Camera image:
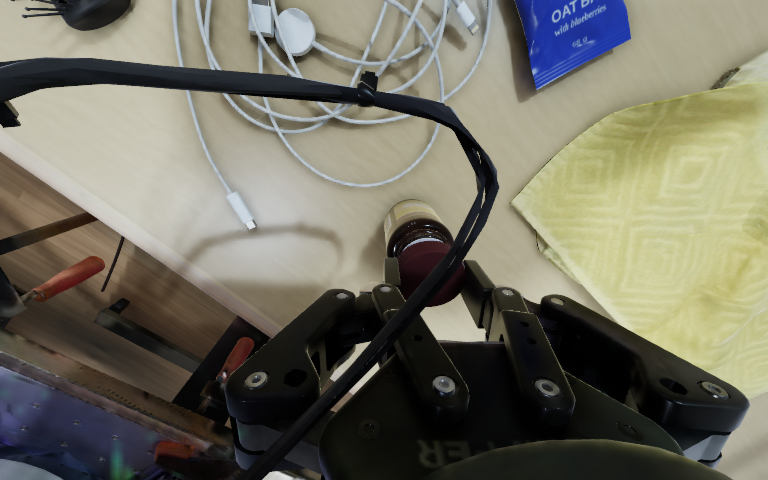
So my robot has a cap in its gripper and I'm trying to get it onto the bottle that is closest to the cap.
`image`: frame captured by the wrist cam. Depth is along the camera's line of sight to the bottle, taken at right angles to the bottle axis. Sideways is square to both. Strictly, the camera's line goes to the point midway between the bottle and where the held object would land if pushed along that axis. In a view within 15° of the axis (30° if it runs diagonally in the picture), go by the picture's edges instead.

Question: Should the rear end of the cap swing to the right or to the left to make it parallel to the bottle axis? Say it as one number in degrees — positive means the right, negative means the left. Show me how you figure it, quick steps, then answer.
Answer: Leading end at (428, 269)
10 mm back along its center line: (430, 280)
If it were straight, that would be at (431, 277)
The difference has a component of 1.8 px to the left
At about 1.79 px/mm, that's 1.8 / 1.79 = 1.0 mm
Its rear end leans asin(1.0 / 10) = 6° that way, so its leading end points to the right
So: 6
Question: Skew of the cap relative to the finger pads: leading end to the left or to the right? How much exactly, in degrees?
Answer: Can't tell exactly from this view: somewhere between 5° left and 30° right. I'd look again from closer, or from another side.
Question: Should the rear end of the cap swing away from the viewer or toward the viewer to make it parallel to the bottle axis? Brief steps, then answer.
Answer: If it were straight, the cap would be seen about 28° from end-on
It's seen about 38° from end-on
Its rear end leans 38 - 28 = 10° away from the viewer, so its leading end points toward the viewer
So: toward
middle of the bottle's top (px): (426, 265)
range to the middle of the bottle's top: 17.9 cm
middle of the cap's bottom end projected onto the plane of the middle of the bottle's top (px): (426, 265)
